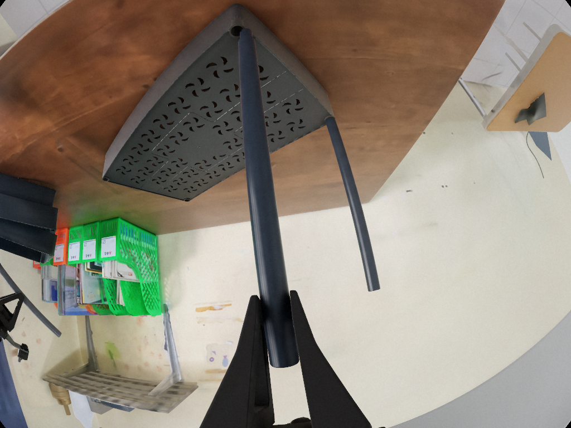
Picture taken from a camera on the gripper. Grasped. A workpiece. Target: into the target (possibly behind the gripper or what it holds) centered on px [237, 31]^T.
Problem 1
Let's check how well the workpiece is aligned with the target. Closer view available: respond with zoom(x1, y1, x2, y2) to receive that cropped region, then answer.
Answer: zoom(190, 0, 290, 100)
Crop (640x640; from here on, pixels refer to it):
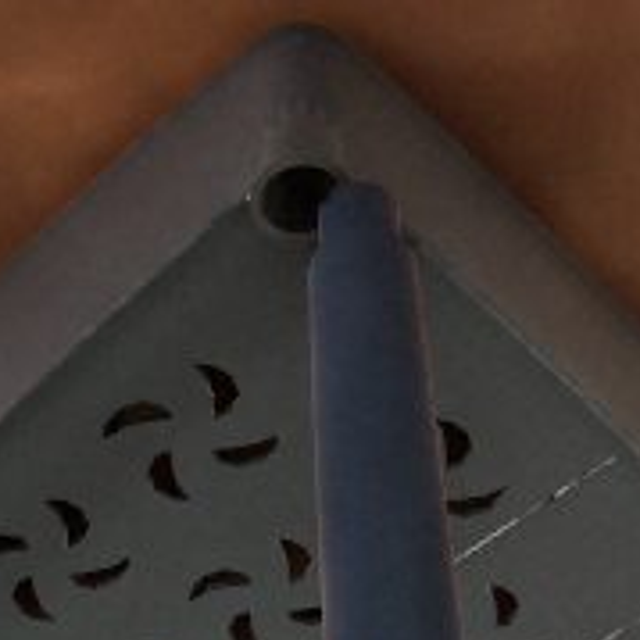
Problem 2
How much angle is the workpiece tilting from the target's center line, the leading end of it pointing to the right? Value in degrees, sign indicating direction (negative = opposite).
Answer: 0.7
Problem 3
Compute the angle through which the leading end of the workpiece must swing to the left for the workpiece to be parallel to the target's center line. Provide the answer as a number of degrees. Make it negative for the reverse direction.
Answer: 0.7
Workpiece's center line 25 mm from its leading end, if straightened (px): (366, 289)
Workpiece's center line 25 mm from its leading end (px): (364, 292)
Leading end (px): (358, 214)
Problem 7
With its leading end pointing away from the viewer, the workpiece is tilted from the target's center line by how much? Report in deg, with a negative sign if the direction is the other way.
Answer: -1.3
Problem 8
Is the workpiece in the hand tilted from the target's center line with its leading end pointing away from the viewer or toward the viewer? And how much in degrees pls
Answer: Toward, 1.3°
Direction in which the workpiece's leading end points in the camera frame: [-0.14, -0.95, 0.29]
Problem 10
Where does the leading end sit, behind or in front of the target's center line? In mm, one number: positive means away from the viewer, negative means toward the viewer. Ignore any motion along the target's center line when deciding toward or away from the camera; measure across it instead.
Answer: 3.4
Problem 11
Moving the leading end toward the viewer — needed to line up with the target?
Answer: Yes
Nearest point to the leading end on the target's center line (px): (302, 202)
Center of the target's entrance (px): (301, 199)
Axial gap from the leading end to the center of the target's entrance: 1.0 mm
